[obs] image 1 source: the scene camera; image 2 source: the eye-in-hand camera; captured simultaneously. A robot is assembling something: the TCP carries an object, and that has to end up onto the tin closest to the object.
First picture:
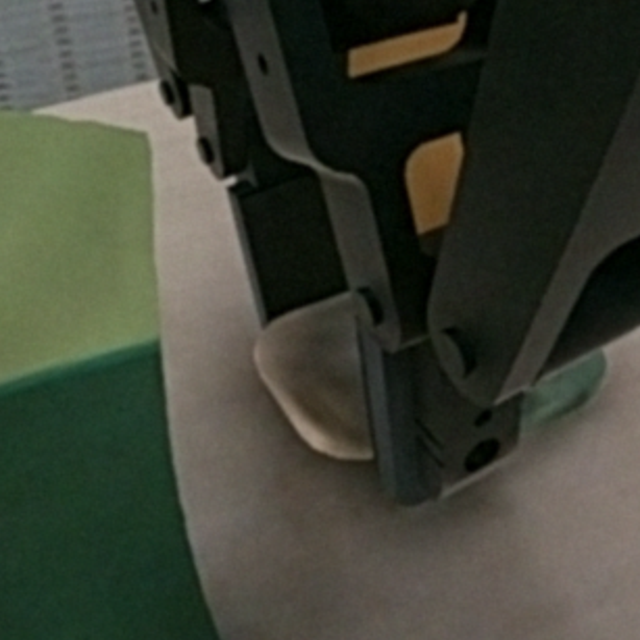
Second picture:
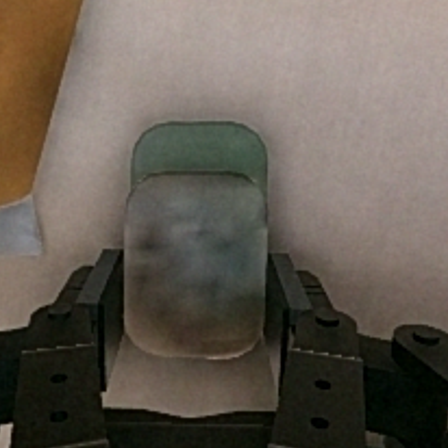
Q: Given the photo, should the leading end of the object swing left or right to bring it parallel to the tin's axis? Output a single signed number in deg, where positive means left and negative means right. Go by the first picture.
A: -0.5
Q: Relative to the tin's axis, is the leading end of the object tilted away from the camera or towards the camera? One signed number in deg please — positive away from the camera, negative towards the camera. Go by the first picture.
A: 0.8
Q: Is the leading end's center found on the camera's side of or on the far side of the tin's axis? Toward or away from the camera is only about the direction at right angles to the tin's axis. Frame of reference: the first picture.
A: Camera's side
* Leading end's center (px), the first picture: [409, 354]
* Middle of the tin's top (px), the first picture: [465, 355]
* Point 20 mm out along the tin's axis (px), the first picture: [470, 269]
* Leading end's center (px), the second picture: [194, 263]
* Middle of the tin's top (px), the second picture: [197, 214]
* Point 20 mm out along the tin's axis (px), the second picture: [195, 231]
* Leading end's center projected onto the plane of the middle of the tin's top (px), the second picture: [195, 257]
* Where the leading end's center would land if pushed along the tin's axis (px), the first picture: [409, 377]
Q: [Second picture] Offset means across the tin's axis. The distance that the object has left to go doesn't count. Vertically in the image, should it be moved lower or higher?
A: Higher
